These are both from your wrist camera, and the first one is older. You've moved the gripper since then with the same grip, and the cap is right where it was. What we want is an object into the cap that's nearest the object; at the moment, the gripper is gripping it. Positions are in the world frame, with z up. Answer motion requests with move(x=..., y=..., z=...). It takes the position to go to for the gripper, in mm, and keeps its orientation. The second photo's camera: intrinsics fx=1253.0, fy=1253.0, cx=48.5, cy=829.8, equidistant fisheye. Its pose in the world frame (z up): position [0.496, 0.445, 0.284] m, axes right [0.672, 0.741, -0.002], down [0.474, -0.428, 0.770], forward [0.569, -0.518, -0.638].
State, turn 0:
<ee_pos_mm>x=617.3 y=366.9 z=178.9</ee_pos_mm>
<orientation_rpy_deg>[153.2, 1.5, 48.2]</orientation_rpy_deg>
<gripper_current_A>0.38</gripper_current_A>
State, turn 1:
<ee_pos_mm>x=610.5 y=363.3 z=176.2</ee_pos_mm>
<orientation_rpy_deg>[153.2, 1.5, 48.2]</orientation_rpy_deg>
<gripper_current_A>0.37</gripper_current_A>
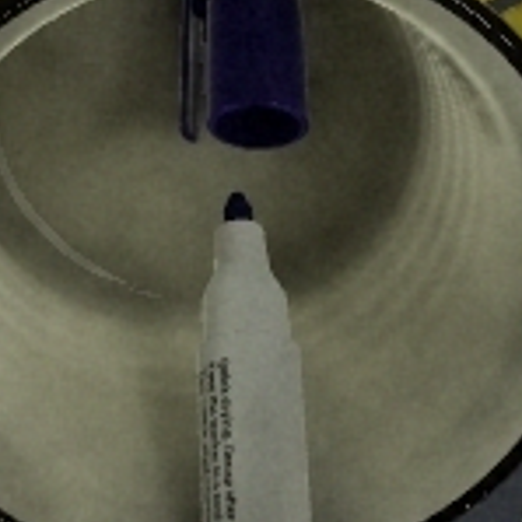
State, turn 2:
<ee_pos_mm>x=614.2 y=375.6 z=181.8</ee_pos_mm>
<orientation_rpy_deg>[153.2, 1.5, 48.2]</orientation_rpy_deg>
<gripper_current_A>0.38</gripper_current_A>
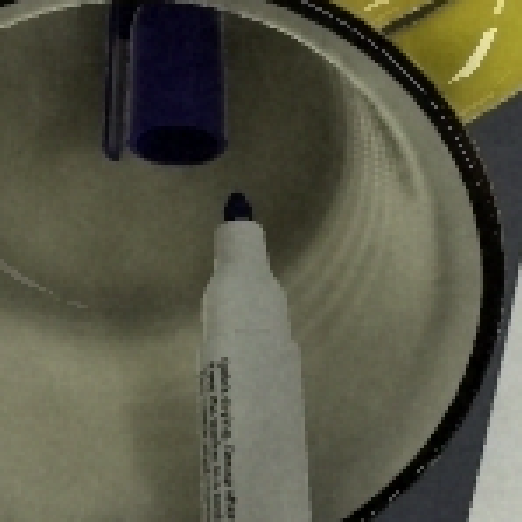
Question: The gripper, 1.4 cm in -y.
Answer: move(x=614.2, y=361.6, z=181.8)
